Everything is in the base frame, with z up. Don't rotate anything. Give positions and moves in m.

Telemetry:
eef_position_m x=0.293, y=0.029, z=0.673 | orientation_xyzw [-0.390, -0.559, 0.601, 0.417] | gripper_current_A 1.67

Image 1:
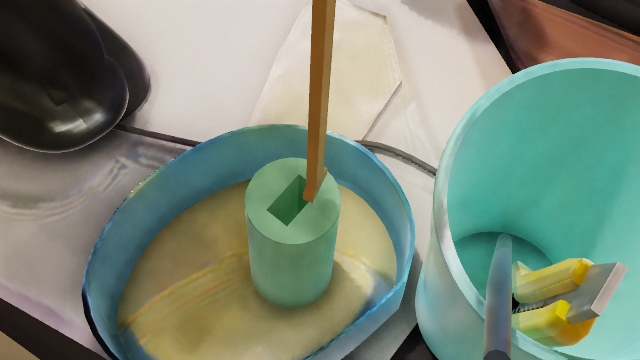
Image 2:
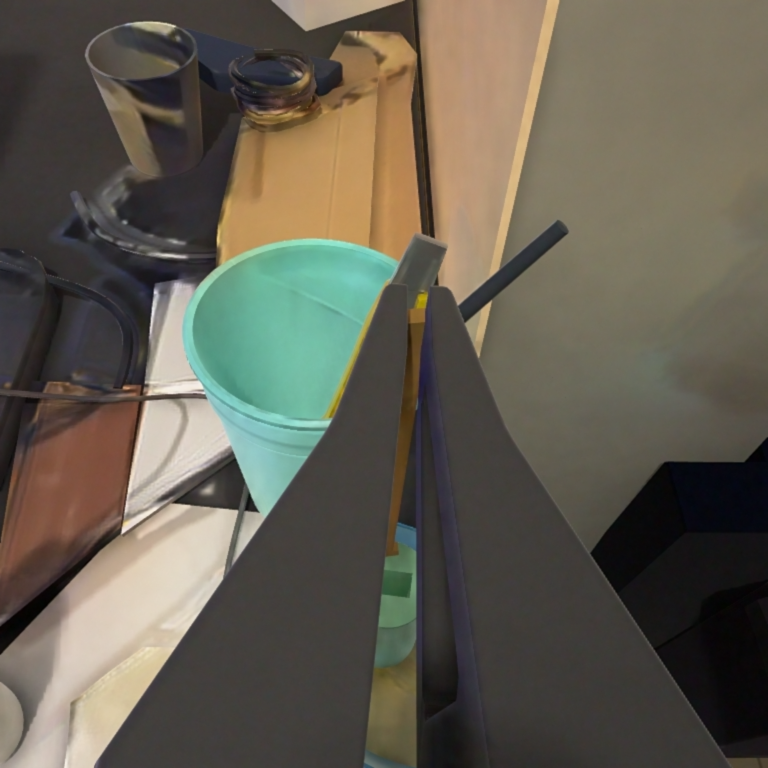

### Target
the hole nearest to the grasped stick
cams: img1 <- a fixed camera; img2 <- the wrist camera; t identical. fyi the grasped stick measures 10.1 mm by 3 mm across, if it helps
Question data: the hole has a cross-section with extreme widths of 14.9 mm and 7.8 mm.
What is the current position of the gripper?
x=0.293, y=0.029, z=0.673
